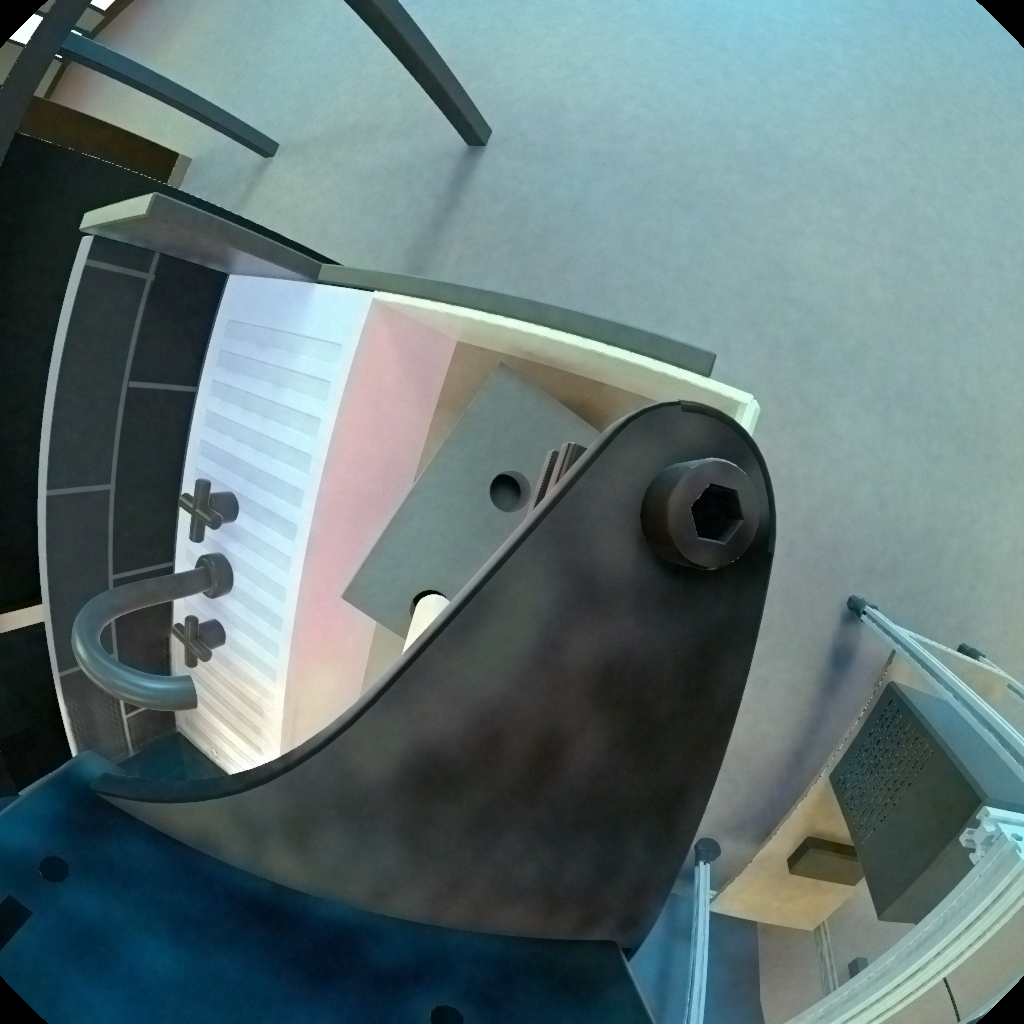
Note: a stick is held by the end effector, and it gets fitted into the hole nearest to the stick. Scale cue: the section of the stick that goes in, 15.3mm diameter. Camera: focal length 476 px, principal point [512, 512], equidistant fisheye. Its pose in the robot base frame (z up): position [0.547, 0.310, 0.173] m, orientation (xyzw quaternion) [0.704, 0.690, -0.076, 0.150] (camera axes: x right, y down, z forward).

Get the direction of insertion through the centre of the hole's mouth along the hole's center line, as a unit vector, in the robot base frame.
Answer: [0.07, -0.46, -0.89]

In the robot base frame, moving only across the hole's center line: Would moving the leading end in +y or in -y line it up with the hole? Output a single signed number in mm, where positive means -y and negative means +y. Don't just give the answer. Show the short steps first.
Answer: Move right ≈ -2.0 mm, along [0.05, 0.89, -0.45]
Move down in the image ≈ 4.3 mm, along [1.00, -0.01, 0.09]
y: -2.0 × 0.89 + 4.3 × -0.01 = -1.8 mm
Answer: +1.8

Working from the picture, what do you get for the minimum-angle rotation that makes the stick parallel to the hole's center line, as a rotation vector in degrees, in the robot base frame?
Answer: [-1, 1, 0]

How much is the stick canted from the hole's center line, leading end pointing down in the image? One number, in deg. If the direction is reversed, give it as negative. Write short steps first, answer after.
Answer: Leading end at [434, 612]
10 mm back along its center line: [433, 618]
If it were straight, that would be at [434, 619]
The difference has a component of 0.3 px up in the image
At about 2.61 px/mm, that's 0.3 / 2.61 = 0.1 mm
Its tail end leans asin(0.1 / 10) = 1° that way, so its leading end points down in the image
Answer: +1

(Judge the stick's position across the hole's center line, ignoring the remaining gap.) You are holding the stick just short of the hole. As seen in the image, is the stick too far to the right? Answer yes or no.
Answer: Yes

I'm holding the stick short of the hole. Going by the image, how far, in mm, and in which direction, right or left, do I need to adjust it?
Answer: 2.0 mm, left

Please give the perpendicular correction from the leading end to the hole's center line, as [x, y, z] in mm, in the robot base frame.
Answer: [4.2, -1.9, 1.3]

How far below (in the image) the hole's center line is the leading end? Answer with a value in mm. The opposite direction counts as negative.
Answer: -4.3

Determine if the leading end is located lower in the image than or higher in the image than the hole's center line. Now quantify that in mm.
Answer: 4.3 mm higher

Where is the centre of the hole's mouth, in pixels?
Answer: [430, 610]

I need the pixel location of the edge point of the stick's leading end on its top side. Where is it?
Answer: [433, 594]

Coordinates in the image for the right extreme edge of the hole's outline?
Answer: [451, 610]

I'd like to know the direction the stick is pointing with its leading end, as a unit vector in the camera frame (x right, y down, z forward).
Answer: [-0.14, -0.01, 0.99]

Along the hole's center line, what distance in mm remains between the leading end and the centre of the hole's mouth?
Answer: Hard to tell from nearly end-on: roughly 9 to 31 mm. A side view would settle it.

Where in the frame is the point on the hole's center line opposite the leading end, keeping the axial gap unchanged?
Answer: [429, 623]

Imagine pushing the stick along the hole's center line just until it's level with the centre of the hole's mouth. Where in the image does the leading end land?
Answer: [434, 600]
